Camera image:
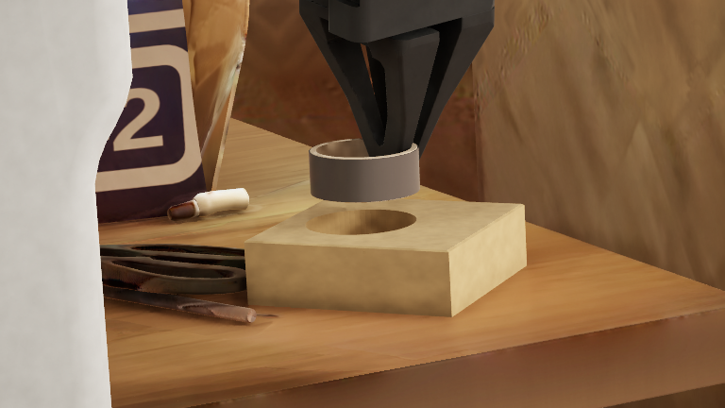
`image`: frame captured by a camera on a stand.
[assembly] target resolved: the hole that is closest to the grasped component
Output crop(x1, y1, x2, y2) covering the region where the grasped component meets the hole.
crop(310, 50, 550, 290)
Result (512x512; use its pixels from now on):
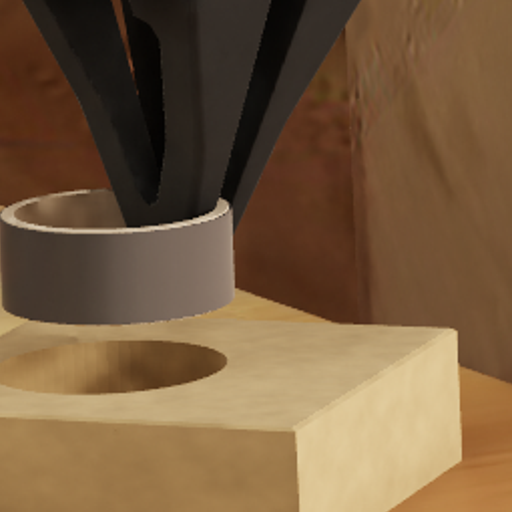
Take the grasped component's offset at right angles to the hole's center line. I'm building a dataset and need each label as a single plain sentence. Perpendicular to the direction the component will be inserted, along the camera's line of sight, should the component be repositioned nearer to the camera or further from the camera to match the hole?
It should be repositioned nearer to the camera.
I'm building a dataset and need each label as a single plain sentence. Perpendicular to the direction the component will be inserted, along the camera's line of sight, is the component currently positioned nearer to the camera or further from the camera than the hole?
It is positioned further from the camera.
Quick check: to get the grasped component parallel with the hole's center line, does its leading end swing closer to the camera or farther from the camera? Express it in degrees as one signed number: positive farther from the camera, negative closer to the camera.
0.3
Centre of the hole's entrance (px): [109, 366]
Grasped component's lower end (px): [118, 301]
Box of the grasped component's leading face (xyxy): [2, 277, 234, 326]
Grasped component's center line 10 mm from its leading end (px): [116, 250]
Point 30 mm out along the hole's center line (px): [100, 212]
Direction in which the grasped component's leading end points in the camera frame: [0.04, 0.98, 0.21]
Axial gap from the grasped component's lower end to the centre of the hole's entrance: 11.1 mm
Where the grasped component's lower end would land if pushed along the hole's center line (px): [121, 358]
